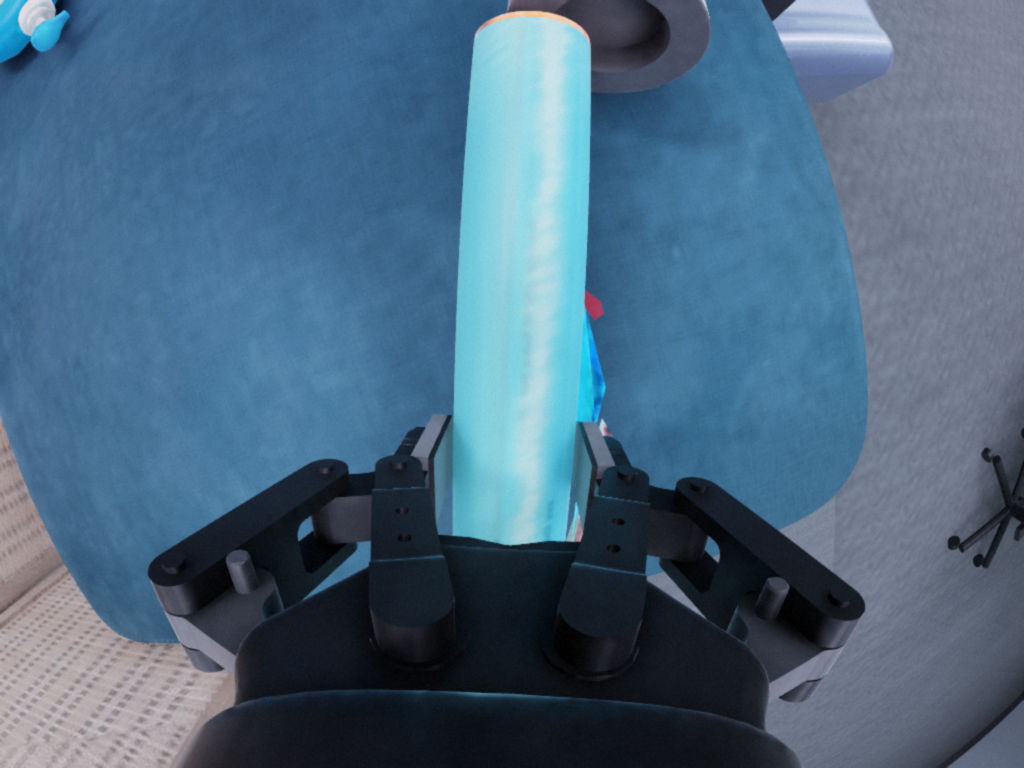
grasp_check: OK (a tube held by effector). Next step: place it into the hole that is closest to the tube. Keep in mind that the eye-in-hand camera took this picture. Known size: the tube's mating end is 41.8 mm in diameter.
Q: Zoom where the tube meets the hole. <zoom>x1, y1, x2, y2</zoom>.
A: <zoom>300, 0, 900, 600</zoom>
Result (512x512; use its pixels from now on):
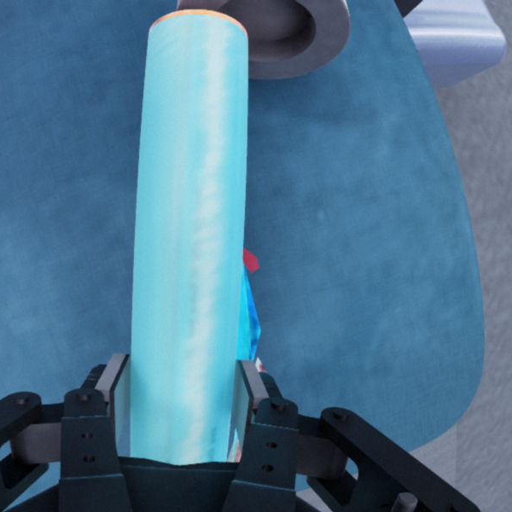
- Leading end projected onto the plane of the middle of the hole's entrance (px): [198, 25]
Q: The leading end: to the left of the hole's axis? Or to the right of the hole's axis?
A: Left
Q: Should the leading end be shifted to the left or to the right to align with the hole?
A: Right
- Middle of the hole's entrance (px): [263, 30]
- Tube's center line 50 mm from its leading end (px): [193, 139]
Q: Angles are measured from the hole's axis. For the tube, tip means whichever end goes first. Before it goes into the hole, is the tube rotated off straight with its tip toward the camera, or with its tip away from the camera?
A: It's rotated with its tip toward the camera.
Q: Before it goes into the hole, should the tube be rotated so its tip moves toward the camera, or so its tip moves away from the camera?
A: It should be rotated so its tip moves away from the camera.
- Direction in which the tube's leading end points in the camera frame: [0.05, -0.98, -0.17]
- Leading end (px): [198, 35]
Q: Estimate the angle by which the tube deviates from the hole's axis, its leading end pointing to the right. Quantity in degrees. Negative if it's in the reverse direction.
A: 1
